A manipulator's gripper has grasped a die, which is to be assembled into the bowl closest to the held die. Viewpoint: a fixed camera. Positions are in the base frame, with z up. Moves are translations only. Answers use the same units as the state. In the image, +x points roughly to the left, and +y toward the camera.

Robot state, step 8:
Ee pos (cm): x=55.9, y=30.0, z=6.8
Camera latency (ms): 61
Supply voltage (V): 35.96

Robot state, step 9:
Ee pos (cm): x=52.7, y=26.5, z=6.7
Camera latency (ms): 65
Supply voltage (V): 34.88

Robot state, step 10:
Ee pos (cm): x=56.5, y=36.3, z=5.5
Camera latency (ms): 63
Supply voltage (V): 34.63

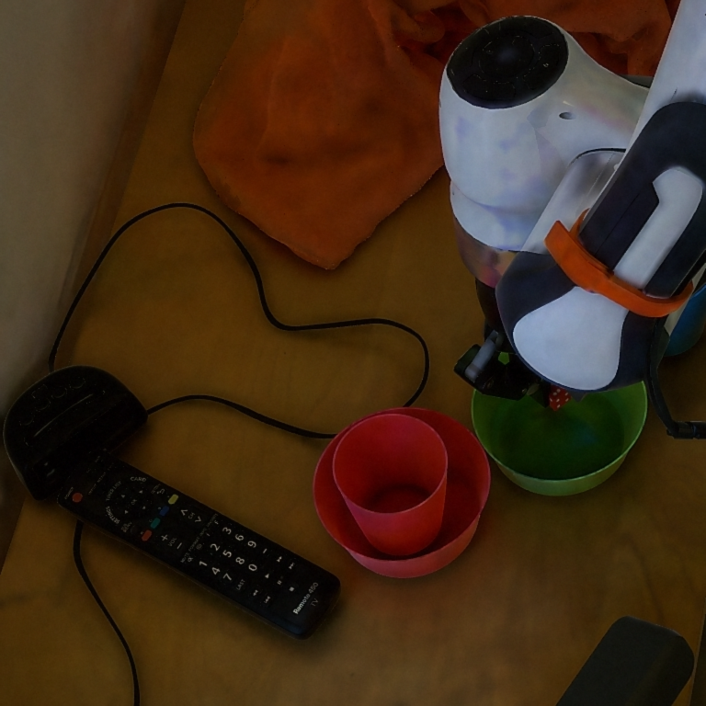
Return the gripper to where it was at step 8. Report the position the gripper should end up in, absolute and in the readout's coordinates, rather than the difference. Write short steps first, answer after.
Now at x=56.5, y=36.3, z=5.5
Move by x=-0.6, y=-6.3, z=1.3
x: 56.5 - 0.6 = 55.9
y: 36.3 - 6.3 = 30.0
z: 5.5 + 1.3 = 6.8
So: x=55.9, y=30.0, z=6.8
